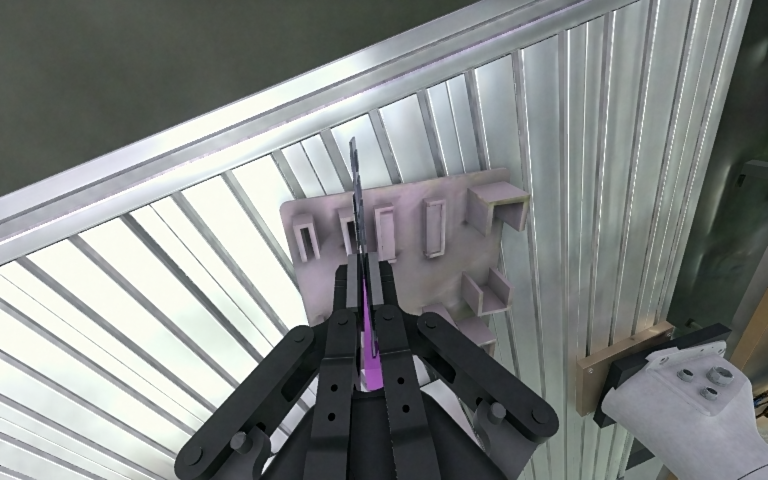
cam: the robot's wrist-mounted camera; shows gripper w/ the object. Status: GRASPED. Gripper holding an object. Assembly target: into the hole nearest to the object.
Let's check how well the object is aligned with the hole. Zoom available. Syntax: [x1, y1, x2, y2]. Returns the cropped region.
[240, 170, 500, 430]
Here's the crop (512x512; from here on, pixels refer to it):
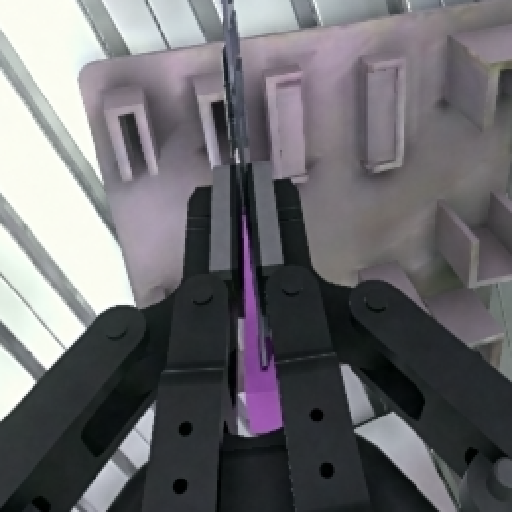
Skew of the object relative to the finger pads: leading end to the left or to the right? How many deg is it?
Left, 0.1 degrees
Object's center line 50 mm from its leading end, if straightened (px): (251,220)
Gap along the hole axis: 7.5 mm
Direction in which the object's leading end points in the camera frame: [0.07, 0.91, 0.42]
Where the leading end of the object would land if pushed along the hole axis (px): (266,348)
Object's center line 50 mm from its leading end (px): (251,213)
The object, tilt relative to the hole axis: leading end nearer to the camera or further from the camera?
Nearer
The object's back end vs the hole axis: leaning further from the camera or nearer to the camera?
Further
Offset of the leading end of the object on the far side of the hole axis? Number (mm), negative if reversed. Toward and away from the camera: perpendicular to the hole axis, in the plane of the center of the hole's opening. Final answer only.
-6.2
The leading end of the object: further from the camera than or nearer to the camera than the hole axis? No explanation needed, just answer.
Nearer
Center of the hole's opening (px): (264,335)
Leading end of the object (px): (264,334)
